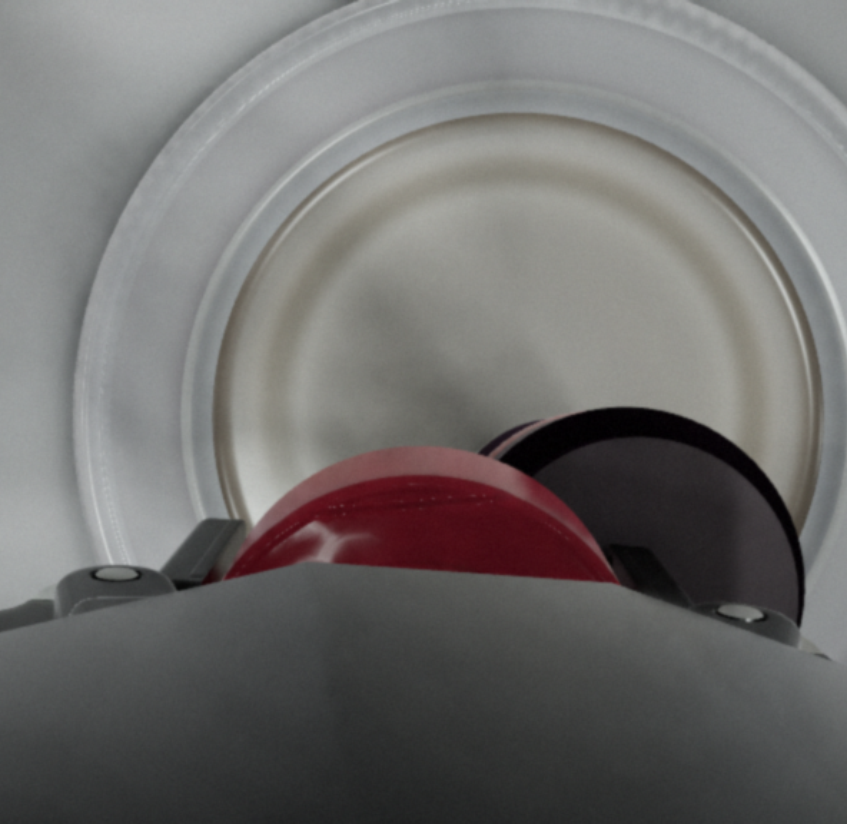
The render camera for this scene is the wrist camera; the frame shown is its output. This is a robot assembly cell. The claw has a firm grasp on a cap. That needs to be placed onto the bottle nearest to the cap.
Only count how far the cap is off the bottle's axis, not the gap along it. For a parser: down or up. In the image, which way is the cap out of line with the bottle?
down
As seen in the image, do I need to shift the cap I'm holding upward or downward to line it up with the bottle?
upward
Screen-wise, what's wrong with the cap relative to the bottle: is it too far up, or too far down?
It's too far down on the screen.
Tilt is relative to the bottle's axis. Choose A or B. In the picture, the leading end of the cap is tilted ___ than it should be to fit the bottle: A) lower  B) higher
B
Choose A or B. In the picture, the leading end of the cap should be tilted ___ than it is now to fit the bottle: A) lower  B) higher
A
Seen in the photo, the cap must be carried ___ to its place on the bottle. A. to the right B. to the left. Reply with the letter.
A
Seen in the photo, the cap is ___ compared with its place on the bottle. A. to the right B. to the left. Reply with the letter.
B
